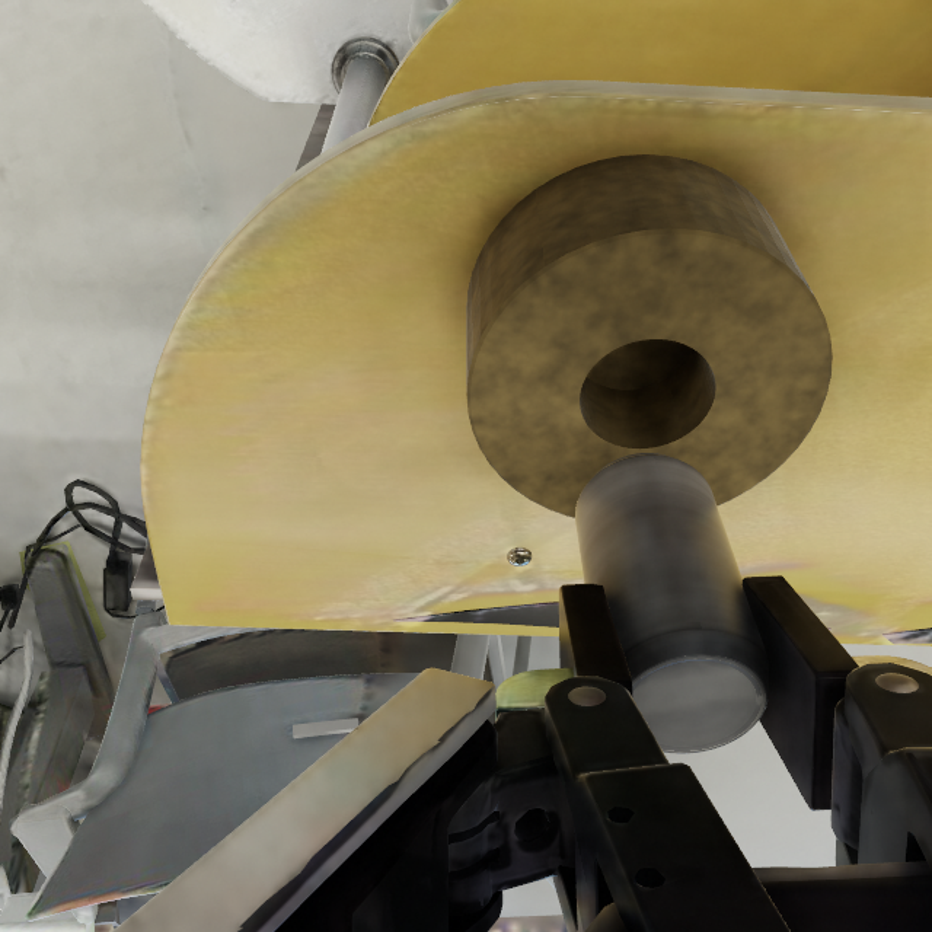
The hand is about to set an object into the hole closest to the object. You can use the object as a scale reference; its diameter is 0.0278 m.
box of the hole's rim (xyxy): [579, 339, 715, 448]
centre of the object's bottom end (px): [641, 500]
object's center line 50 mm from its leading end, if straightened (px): [684, 704]
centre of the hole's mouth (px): [647, 396]
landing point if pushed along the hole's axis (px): [628, 439]
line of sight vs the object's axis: 39 degrees
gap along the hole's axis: 19.8 mm

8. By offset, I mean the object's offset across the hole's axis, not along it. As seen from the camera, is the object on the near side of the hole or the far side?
far
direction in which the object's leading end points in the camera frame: [0.00, -0.58, 0.81]

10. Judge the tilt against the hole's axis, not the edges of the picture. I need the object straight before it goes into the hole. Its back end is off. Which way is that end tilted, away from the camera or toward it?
Toward the camera.

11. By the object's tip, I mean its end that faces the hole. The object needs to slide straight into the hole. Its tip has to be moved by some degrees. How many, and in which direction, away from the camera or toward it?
5 degrees, toward the camera.
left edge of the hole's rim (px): [581, 411]

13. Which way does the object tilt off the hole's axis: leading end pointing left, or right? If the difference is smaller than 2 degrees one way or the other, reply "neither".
neither

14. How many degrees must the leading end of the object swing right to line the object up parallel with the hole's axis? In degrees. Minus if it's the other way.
1
